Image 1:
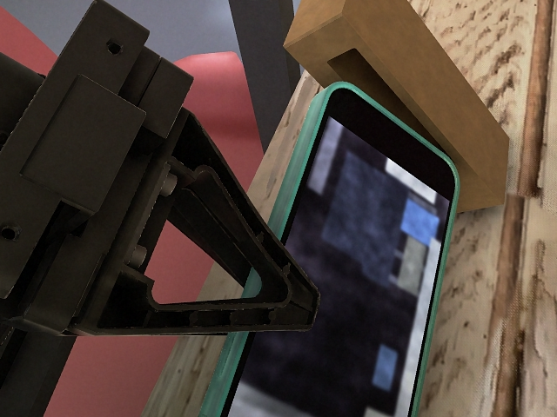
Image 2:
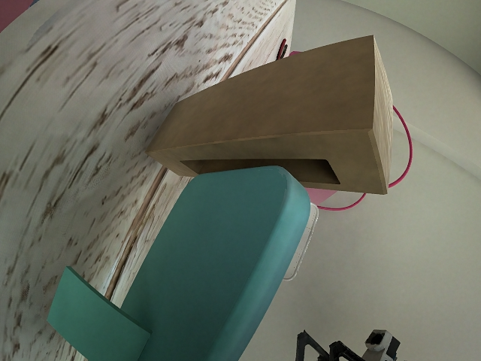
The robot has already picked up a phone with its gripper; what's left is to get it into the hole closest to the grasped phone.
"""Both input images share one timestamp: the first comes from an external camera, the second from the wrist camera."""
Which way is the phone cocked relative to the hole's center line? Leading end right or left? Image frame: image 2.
right
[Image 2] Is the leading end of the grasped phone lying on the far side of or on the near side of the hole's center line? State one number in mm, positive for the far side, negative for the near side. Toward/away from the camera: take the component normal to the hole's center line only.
-0.8
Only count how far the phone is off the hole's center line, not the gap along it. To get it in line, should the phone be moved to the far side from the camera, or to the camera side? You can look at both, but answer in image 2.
To the far side from the camera, 0.8 mm.
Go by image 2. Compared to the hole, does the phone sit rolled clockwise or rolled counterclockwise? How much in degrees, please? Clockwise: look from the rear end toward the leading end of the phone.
counterclockwise, 11°
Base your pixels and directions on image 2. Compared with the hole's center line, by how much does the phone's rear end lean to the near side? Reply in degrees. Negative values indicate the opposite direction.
1
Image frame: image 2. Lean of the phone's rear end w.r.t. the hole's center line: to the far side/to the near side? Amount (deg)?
near side, 1°
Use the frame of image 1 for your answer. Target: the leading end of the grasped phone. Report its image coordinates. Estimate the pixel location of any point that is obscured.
(395, 125)
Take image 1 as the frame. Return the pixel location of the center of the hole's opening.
(398, 119)
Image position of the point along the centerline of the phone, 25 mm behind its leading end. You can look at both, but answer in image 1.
(382, 173)
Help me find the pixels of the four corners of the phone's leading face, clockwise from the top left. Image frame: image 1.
(331, 88), (347, 78), (454, 159), (436, 166)
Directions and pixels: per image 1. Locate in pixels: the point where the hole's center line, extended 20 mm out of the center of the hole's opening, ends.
(390, 156)
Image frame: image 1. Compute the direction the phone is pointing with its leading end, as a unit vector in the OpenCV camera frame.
[0.30, -0.86, 0.42]
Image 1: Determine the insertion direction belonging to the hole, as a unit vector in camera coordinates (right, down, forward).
[0.28, -0.83, 0.48]
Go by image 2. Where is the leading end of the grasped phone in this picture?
(235, 176)
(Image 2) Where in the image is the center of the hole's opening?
(238, 168)
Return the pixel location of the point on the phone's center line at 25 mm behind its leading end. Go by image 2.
(205, 232)
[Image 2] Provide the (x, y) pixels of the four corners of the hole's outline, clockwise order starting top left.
(178, 160), (326, 158), (341, 184), (197, 174)
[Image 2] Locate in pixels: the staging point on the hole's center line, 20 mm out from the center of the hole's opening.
(218, 213)
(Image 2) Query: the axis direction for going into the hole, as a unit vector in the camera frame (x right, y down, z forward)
[0.39, -0.87, 0.29]
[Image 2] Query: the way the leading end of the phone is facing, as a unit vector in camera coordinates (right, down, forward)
[0.44, -0.84, 0.32]
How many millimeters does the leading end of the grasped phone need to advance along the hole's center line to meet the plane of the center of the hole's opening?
3.9 mm
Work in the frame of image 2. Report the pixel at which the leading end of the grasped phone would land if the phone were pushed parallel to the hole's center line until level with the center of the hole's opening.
(239, 168)
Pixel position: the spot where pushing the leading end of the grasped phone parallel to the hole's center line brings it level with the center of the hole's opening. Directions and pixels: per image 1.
(396, 118)
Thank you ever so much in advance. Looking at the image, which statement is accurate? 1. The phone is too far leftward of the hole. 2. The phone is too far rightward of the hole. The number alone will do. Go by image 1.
1
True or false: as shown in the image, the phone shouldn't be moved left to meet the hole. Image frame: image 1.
True
